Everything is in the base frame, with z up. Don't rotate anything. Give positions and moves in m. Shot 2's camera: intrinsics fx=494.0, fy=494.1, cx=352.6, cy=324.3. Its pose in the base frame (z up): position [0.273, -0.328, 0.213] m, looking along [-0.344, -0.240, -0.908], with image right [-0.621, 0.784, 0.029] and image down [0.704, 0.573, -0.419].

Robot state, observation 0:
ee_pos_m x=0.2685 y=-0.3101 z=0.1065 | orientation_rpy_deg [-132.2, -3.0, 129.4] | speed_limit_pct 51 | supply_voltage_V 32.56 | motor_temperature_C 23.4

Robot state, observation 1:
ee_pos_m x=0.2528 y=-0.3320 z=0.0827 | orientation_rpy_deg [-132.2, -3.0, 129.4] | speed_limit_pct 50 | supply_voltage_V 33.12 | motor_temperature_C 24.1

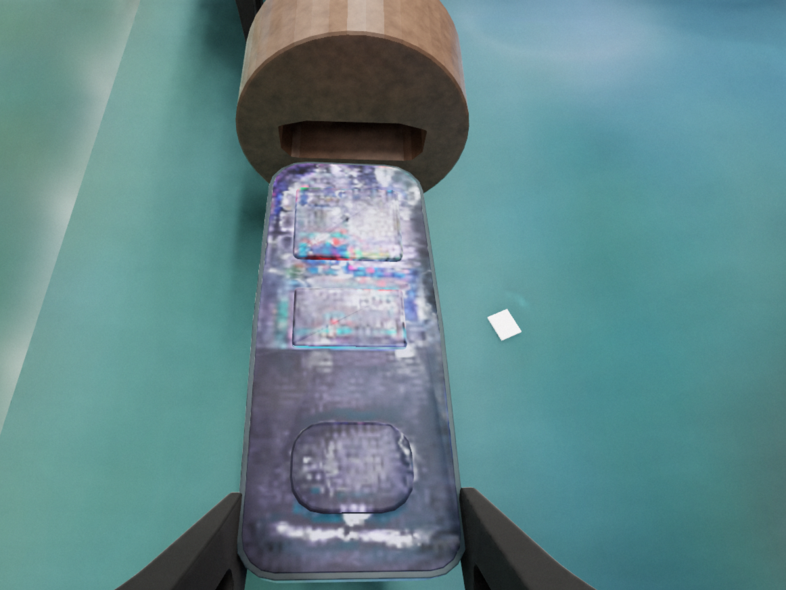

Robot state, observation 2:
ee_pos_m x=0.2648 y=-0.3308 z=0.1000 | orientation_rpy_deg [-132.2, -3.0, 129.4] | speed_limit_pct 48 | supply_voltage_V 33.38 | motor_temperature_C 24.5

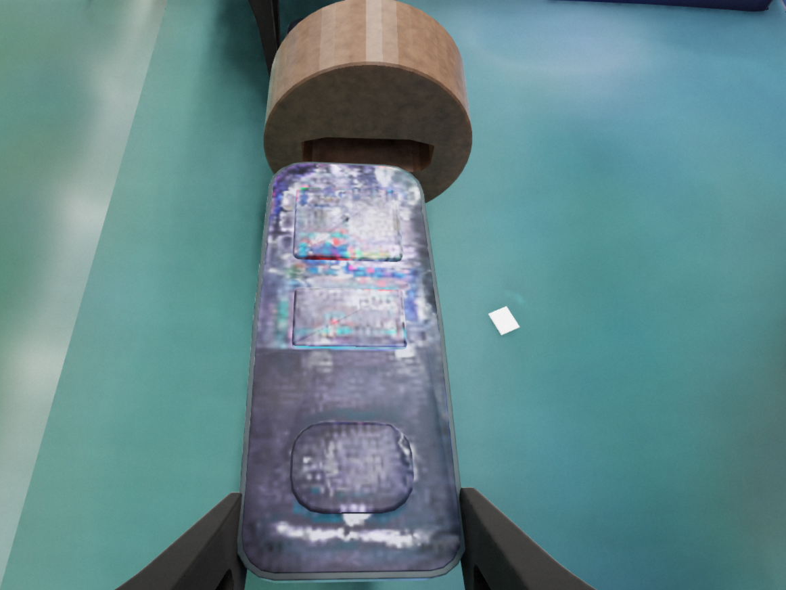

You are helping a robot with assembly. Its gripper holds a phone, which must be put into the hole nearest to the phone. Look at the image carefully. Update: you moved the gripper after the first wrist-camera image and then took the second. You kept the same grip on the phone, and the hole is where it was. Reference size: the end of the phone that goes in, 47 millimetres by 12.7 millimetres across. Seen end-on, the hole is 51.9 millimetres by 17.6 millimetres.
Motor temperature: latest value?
24.5 C

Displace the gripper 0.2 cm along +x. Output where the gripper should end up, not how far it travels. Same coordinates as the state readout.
x=0.2668 y=-0.3308 z=0.1000

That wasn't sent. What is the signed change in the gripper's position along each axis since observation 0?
x=-0.0037 y=-0.0207 z=-0.0065
